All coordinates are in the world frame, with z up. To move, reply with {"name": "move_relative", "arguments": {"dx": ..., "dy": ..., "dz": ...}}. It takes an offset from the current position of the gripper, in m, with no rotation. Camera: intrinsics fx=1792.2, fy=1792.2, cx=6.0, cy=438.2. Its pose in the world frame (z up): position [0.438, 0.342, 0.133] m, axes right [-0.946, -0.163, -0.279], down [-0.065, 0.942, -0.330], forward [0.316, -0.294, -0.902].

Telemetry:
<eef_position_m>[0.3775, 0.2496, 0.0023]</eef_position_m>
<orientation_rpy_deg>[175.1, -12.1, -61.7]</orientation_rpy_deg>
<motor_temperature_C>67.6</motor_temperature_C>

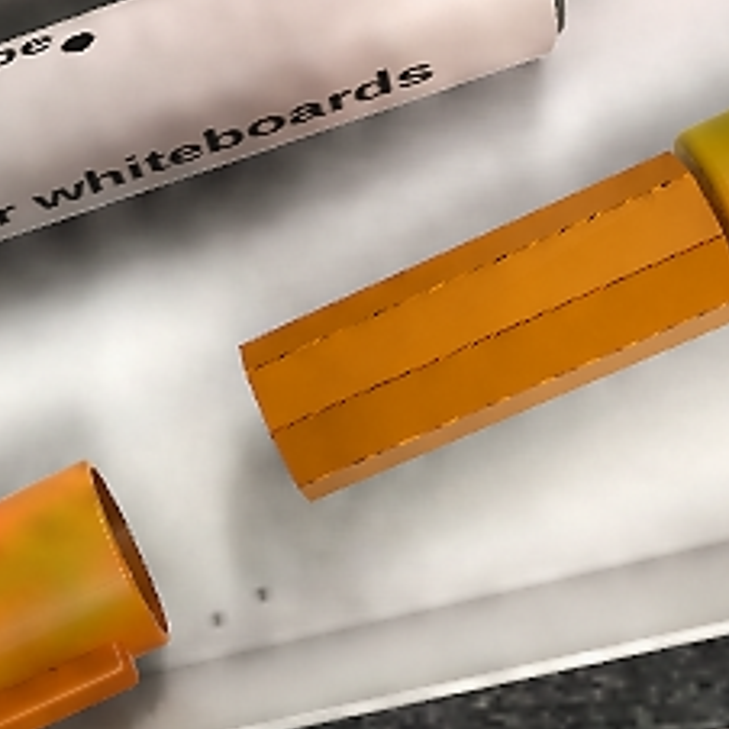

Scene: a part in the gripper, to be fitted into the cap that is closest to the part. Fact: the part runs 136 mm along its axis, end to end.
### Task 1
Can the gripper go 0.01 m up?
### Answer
{"name": "move_relative", "arguments": {"dx": 0.0000, "dy": 0.0000, "dz": 0.0100}}
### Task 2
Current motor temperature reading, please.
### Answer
67.6 C
